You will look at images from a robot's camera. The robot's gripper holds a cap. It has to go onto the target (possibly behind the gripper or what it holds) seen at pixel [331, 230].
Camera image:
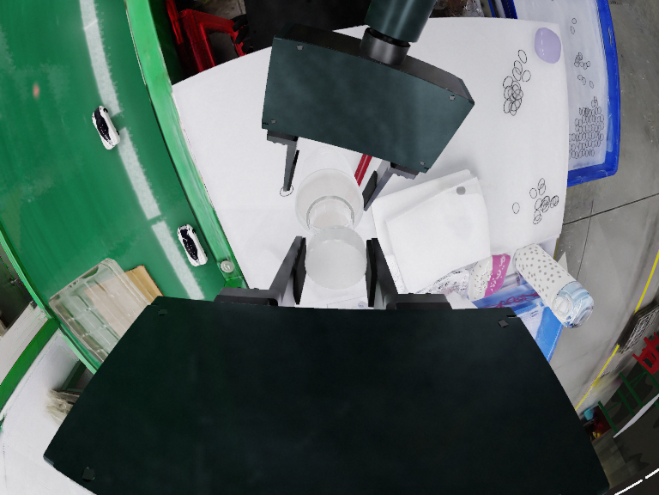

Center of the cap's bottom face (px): (336, 250)
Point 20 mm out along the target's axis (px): (332, 242)
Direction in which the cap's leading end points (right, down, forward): [0.05, -0.54, 0.84]
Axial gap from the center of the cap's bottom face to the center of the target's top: 30.9 mm
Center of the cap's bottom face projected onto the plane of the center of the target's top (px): (334, 230)
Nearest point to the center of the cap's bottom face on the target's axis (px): (333, 250)

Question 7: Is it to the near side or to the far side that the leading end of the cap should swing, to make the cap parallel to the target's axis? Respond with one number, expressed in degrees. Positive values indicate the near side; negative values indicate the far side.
-3
